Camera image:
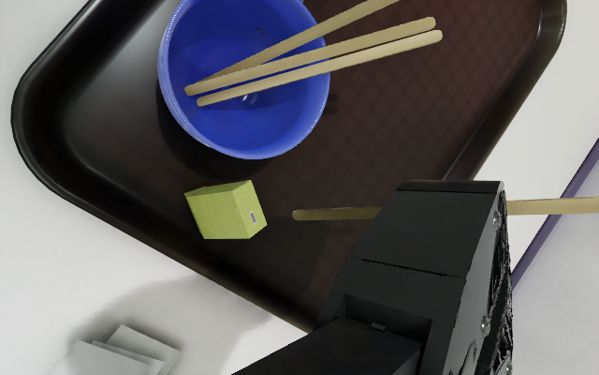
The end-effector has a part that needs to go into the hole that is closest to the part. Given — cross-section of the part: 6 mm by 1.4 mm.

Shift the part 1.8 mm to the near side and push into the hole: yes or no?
No. That move goes the wrong way. Tilt the part's back end 6 degrees to the near side, pivoting on its leading end. Shift the part 1.8 mm to the far side. Then slide it straight in.
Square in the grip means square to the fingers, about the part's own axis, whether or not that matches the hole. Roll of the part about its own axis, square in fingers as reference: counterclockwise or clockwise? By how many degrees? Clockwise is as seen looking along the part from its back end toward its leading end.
Hard to tell from this view: somewhere between 18 degrees clockwise and 14 degrees counterclockwise. A closer look or another angle would help.
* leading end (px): [292, 215]
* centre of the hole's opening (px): [253, 218]
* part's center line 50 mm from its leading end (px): [386, 212]
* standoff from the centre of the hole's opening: 31.2 mm
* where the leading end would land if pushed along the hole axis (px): [251, 217]
